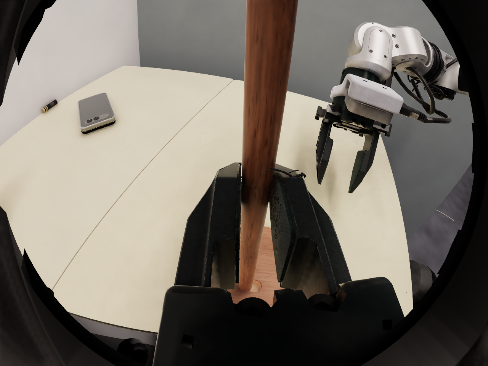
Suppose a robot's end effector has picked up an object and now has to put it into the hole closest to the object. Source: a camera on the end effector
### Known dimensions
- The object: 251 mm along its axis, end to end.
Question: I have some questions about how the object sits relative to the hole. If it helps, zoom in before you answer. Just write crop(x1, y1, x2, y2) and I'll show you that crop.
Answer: crop(220, 250, 320, 350)
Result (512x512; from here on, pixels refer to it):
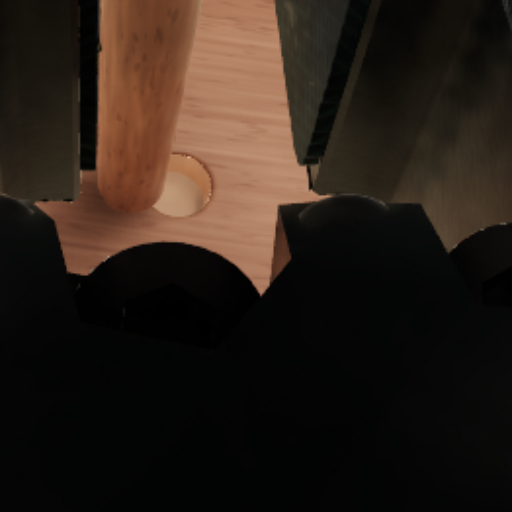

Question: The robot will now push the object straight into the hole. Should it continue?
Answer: No. Tilt the object's back end 2.7° to the right and 6.2° further from the camera, pivoting on its bottom. Move the object 8.1 mm to the right and 4.2 mm further from the camera. Then guide it straight in.

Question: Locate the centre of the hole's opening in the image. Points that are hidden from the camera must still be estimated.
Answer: [178, 183]

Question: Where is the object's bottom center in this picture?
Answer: [131, 182]

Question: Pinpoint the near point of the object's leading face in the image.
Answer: [119, 212]

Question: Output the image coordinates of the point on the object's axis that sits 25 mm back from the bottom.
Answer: [135, 142]

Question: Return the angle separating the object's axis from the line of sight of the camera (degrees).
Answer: 15.4

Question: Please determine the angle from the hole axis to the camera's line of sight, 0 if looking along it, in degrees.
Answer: 21.9

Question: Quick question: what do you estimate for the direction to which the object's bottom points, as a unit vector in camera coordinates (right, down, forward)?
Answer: [-0.02, 0.64, 0.76]

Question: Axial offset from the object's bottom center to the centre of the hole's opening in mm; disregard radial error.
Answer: 3.2 mm

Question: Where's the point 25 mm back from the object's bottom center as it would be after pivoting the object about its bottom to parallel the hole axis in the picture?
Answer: [148, 131]

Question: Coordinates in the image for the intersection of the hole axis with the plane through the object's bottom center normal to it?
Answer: [180, 178]

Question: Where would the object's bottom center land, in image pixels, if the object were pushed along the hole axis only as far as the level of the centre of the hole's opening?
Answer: [129, 188]
